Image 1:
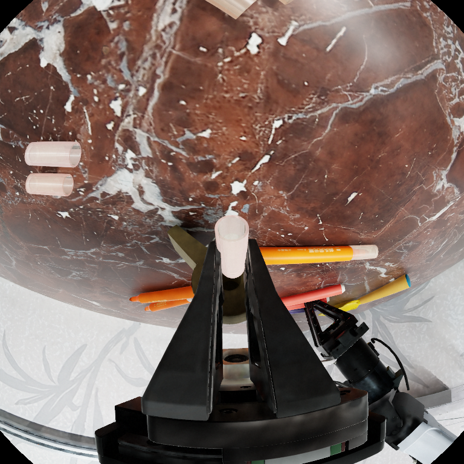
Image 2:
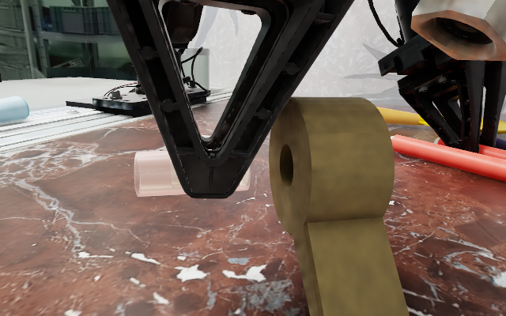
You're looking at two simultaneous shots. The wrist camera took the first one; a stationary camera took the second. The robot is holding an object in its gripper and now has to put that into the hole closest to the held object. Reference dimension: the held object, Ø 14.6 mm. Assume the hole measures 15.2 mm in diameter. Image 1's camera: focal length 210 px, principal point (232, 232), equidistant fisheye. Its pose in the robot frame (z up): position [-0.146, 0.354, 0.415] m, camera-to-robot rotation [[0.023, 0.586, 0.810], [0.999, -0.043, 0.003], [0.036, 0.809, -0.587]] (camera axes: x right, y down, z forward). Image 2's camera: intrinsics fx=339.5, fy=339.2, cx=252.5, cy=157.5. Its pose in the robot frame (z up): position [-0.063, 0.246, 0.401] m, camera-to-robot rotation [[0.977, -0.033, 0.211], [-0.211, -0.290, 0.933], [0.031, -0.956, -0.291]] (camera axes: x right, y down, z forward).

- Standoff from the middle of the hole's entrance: 13 mm
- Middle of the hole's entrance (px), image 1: (229, 278)
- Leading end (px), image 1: (232, 266)
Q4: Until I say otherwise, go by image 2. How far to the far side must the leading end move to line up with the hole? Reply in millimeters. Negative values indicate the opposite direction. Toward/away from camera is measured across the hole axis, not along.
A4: -3
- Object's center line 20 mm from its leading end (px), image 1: (232, 247)
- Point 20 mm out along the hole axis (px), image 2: (228, 168)
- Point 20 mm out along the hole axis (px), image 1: (227, 263)
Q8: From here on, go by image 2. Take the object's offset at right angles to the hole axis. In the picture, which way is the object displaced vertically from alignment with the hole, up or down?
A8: Down
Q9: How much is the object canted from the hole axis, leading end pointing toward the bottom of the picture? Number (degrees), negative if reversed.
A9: -0.1
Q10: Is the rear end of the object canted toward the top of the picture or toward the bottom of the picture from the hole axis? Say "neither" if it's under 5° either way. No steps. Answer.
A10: neither
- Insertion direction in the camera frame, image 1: [0.02, 0.59, 0.81]
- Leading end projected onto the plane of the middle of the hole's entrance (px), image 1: (233, 276)
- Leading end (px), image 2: (246, 169)
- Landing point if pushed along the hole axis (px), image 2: (283, 168)
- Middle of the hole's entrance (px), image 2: (286, 166)
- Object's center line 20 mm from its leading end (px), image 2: (187, 172)
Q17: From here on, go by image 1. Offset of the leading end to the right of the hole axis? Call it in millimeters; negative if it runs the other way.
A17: 3
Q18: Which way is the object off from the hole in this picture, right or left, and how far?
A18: Right, 3 mm
